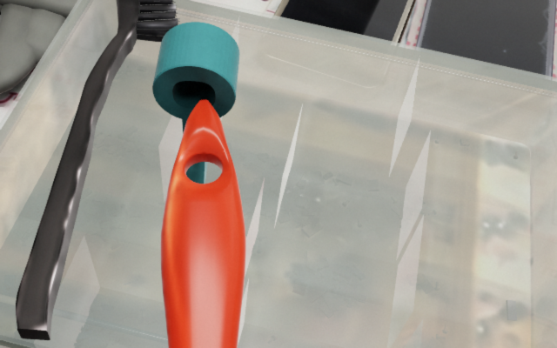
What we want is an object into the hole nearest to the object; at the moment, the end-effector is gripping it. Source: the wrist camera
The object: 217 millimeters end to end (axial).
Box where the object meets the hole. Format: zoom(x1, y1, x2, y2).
zoom(130, 10, 300, 180)
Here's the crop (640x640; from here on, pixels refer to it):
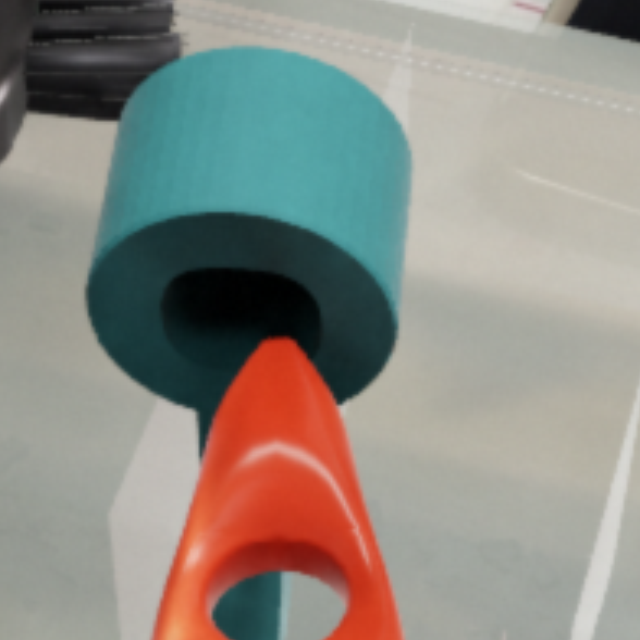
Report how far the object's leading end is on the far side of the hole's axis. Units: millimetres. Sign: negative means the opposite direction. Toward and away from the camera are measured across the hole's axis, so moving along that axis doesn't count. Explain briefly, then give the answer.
Leading end at (279, 350), hole at (241, 321)
Gap along the axis ≈ 0.5 mm
Pushed straight in, it lands at (280, 345)
Its miss has a component of 17.5 px to the far side
Scale that way ≈ 8.13 px/mm
Offset = 17.5 / 8.13 = 2.2 mm
Answer: 2.2
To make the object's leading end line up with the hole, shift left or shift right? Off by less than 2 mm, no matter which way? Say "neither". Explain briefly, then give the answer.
Leading end at (279, 350), hole at (241, 321)
Gap along the axis ≈ 0.5 mm
Pushed straight in, it lands at (280, 345)
Its miss has a component of 41.6 px right
Scale that way ≈ 12.29 px/mm
Offset = 41.6 / 12.29 = 3.4 mm
Answer: left
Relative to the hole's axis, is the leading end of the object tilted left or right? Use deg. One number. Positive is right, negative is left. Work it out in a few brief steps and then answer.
Leading end at (279, 350)
20 mm back along its center line: (278, 542)
If it were straight, that would be at (254, 542)
The difference has a component of 24.2 px right
At about 12.97 px/mm, that's 24.2 / 12.97 = 1.9 mm
Its tail end leans asin(1.9 / 20) = 5° that way, so its leading end points left
Answer: -5
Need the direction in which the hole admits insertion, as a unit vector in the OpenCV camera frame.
[0.03, -0.81, 0.58]
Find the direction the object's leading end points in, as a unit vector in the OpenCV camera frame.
[-0.06, -0.81, 0.58]
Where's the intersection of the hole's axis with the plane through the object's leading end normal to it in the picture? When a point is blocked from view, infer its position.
(241, 326)
